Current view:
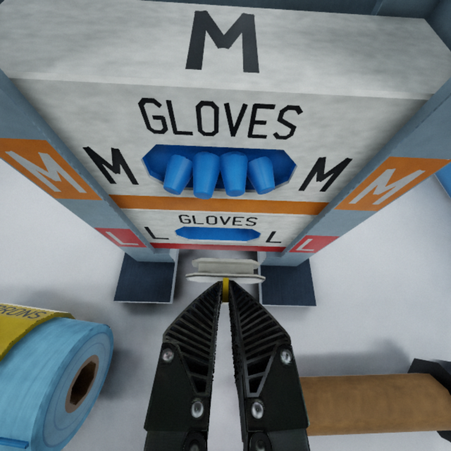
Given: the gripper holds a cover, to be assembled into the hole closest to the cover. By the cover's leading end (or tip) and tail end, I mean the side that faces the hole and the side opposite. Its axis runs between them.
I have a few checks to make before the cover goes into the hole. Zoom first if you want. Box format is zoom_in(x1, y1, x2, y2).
zoom_in(150, 170, 300, 320)
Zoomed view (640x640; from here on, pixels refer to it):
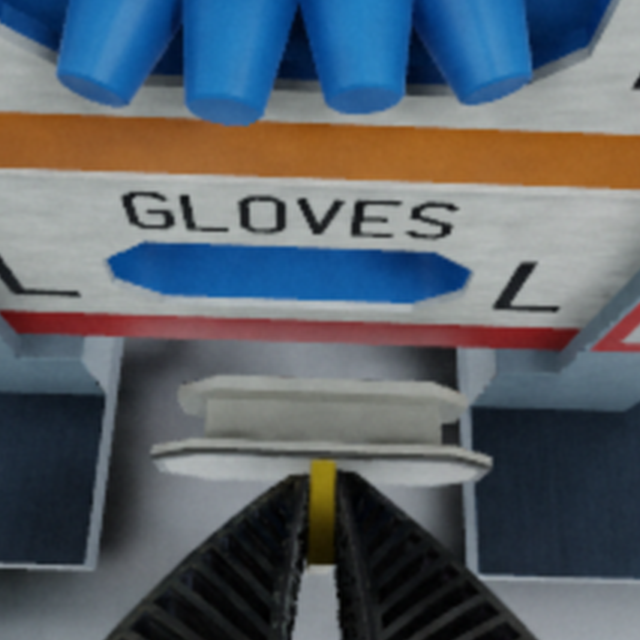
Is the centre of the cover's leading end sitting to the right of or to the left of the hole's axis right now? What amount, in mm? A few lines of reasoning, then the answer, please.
Leading end at (322, 396), hole at (288, 279)
Gap along the axis ≈ 13.1 mm
Pushed straight in, it lands at (323, 327)
Its miss has a component of 36.1 px to the right
Scale that way ≈ 5.79 px/mm
Offset = 36.1 / 5.79 = 6.2 mm
Answer: 6.2 mm right
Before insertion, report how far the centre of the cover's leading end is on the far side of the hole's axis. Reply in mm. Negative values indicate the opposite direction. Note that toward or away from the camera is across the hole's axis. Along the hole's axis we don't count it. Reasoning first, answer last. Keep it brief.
Leading end at (322, 396), hole at (288, 279)
Gap along the axis ≈ 13.1 mm
Pushed straight in, it lands at (323, 327)
Its miss has a component of 46.8 px further from the camera
Scale that way ≈ 2.03 px/mm
Offset = 46.8 / 2.03 = 23.1 mm
Answer: 23.1
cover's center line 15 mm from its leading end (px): (320, 483)
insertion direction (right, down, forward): [0.02, -0.91, 0.42]
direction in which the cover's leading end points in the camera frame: [0.02, -0.91, 0.42]
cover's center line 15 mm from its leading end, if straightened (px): (321, 483)
